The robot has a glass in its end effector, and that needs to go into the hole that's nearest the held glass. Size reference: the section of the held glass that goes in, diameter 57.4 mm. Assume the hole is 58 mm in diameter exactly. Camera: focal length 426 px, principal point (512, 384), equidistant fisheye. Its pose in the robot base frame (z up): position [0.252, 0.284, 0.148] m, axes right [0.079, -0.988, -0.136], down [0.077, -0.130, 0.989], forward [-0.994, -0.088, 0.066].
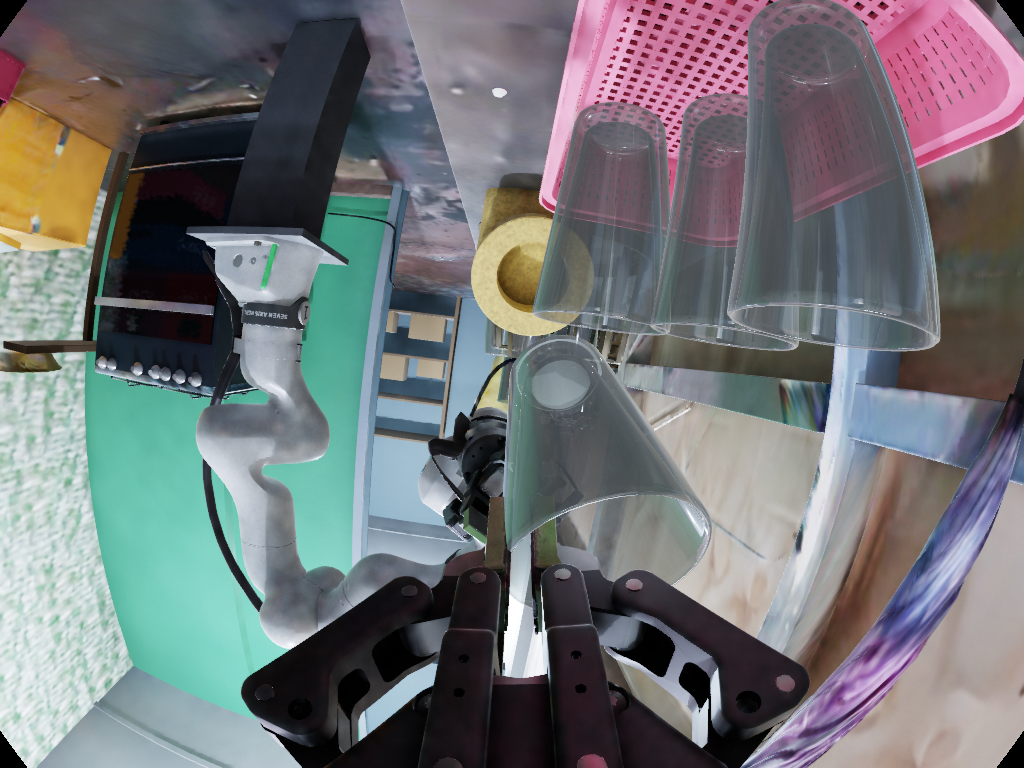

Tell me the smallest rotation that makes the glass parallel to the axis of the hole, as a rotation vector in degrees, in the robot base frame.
[-1, 6, 3]
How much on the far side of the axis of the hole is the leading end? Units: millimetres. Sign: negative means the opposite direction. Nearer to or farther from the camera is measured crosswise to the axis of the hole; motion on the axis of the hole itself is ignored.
30
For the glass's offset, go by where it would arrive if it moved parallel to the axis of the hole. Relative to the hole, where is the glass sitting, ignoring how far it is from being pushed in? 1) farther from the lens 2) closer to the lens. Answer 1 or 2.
1
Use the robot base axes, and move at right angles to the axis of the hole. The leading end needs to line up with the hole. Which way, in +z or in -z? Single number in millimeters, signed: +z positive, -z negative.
-26
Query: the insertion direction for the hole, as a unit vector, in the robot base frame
[-0.93, 0.00, -0.37]
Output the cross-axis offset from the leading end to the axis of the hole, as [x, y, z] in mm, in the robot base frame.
[10.6, 10.3, -26.1]
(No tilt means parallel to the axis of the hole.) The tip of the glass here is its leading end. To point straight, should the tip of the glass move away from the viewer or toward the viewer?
away
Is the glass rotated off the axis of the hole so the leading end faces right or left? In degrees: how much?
0.3° left
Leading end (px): (558, 377)
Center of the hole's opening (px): (533, 278)
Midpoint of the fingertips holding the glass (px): (521, 522)
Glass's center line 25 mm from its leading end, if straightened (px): (564, 399)
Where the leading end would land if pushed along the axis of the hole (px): (539, 313)
